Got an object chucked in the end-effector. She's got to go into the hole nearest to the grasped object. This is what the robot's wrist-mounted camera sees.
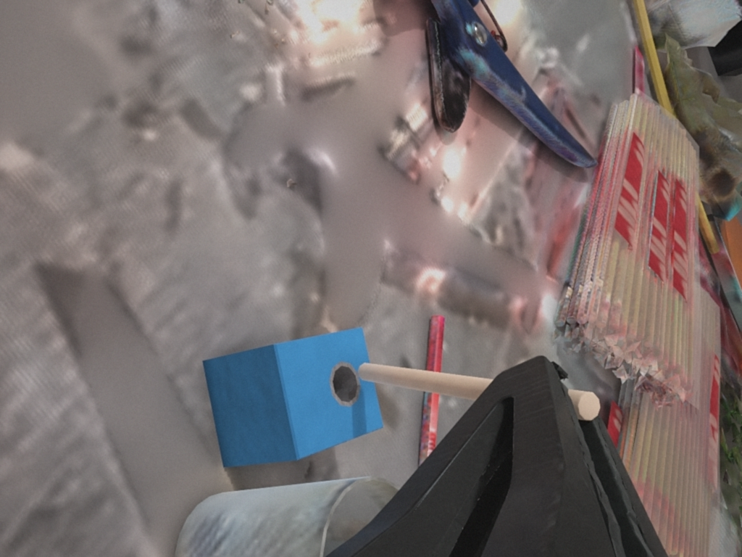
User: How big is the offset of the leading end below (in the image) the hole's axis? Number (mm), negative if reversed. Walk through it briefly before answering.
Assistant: Leading end at (365, 371), hole at (345, 383)
Gap along the axis ≈ 5.4 mm
Pushed straight in, it lands at (350, 374)
Its miss has a component of 8.6 px up in the image
Scale that way ≈ 3.69 px/mm
Offset = 8.6 / 3.69 = 2.3 mm
Answer: -2.3
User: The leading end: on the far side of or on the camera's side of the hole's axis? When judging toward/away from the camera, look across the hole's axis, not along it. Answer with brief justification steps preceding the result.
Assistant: Leading end at (365, 371), hole at (345, 383)
Gap along the axis ≈ 5.4 mm
Pushed straight in, it lands at (350, 374)
Its miss has a component of 6.6 px away from the camera
Scale that way ≈ 2.37 px/mm
Offset = 6.6 / 2.37 = 2.8 mm
Answer: Far side
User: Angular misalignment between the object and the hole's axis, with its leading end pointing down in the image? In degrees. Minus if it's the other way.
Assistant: -8
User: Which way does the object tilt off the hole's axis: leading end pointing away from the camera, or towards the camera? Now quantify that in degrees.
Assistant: Away, 28°
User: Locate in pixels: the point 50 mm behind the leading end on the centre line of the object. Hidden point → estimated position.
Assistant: (462, 386)
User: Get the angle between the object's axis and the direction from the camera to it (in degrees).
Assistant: 25°
